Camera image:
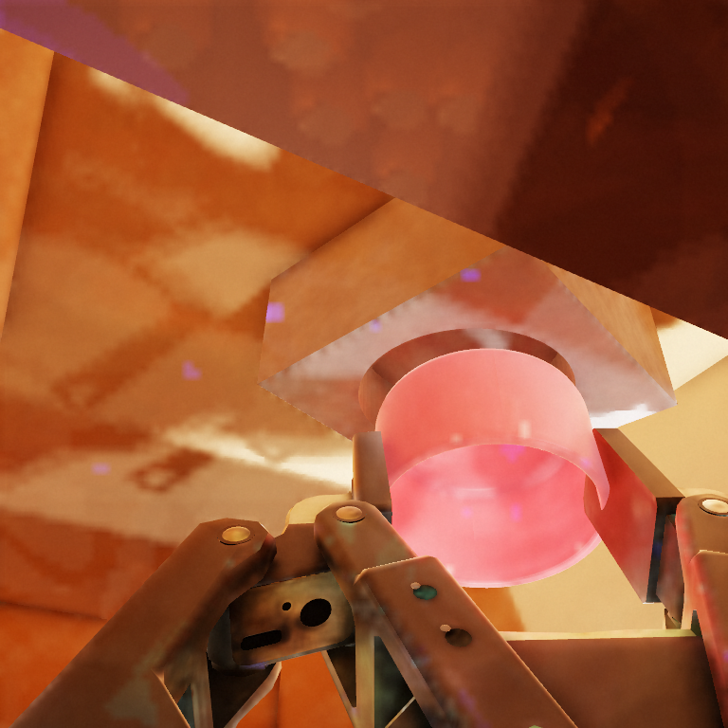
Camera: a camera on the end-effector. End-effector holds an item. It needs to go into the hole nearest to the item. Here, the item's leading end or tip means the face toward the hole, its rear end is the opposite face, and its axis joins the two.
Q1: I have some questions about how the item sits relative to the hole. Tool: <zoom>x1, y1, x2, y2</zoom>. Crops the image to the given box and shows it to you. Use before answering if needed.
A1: <zoom>260, 210, 660, 610</zoom>
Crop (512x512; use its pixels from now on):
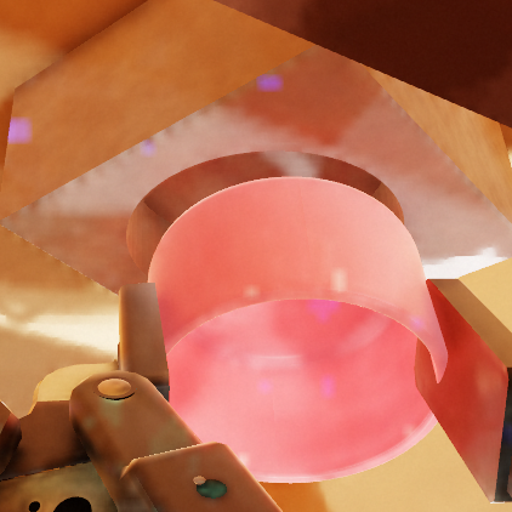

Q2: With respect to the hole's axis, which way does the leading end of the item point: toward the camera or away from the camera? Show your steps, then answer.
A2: Leading end at [280, 271]
30 mm back along its center line: [294, 392]
If it were straight, that would be at [292, 412]
The difference has a component of 15.7 px toward the camera
At about 2.42 px/mm, that's 15.7 / 2.42 = 6.5 mm
Its rear end leans asin(6.5 / 30) = 13° that way, so its leading end points away from the camera
Answer: away

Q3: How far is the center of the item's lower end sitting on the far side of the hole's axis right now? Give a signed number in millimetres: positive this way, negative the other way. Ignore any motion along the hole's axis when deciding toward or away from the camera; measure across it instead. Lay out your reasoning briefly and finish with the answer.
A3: Leading end at [280, 271], hole at [263, 239]
Gap along the axis ≈ 6.6 mm
Pushed straight in, it lands at [278, 243]
Its miss has a component of 5.7 px away from the camera
Scale that way ≈ 2.79 px/mm
Offset = 5.7 / 2.79 = 2.0 mm
Answer: 2.0

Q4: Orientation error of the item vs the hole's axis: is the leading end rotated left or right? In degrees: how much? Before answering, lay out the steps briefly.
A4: Leading end at [280, 271]
30 mm back along its center line: [294, 392]
If it were straight, that would be at [292, 412]
The difference has a component of 2.3 px right
At about 5.72 px/mm, that's 2.3 / 5.72 = 0.4 mm
Its rear end leans asin(0.4 / 30) = 1° that way, so its leading end points left
Answer: left, 1 degree

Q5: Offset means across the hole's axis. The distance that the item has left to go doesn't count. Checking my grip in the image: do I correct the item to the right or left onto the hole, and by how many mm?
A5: Left, 3.0 mm

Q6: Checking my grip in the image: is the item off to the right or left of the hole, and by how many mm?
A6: Right, 3.0 mm
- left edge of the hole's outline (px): [128, 248]
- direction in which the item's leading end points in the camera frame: [0.04, -0.65, 0.76]
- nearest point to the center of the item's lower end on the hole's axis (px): [265, 266]
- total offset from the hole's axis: 3.6 mm
